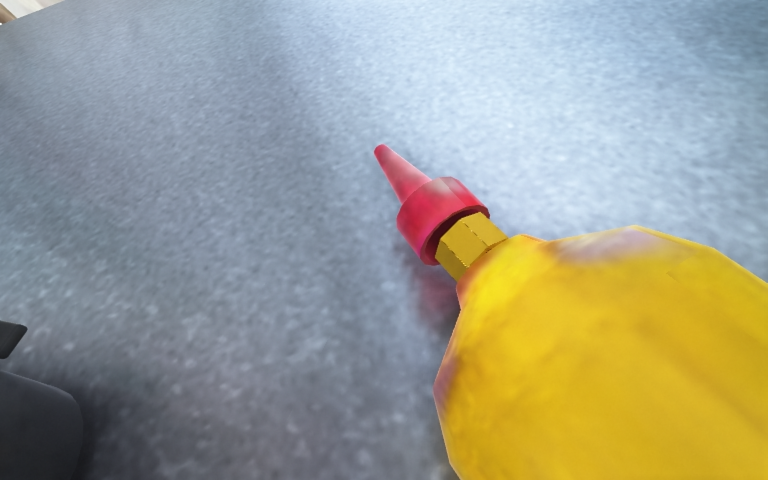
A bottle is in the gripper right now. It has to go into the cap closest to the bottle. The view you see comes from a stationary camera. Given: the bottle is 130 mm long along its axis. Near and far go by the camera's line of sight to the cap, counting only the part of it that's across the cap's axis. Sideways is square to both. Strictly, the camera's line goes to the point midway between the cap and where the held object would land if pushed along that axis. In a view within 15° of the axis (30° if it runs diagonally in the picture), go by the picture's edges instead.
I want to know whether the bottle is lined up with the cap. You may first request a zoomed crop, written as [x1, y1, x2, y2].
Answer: [330, 140, 650, 460]
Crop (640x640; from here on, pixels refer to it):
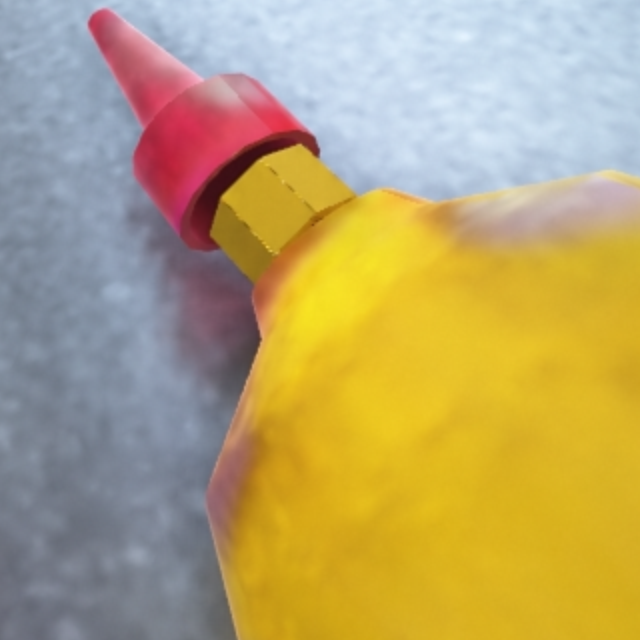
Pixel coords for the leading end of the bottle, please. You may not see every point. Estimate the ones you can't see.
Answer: (264, 197)
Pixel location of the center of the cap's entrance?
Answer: (250, 192)
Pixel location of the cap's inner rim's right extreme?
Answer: (307, 146)
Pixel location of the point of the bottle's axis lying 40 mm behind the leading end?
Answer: (558, 493)
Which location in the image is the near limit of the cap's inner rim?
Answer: (225, 163)
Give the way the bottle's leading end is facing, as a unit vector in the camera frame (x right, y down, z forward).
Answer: [-0.52, -0.64, 0.57]
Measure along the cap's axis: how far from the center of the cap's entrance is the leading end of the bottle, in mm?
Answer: 2.8 mm
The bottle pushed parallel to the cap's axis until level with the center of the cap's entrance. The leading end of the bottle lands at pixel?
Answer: (250, 181)
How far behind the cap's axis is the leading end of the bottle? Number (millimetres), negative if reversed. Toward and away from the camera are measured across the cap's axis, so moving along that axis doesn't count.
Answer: -2.0
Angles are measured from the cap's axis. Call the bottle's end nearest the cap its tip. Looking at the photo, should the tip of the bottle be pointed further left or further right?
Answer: It should be pointed further right.
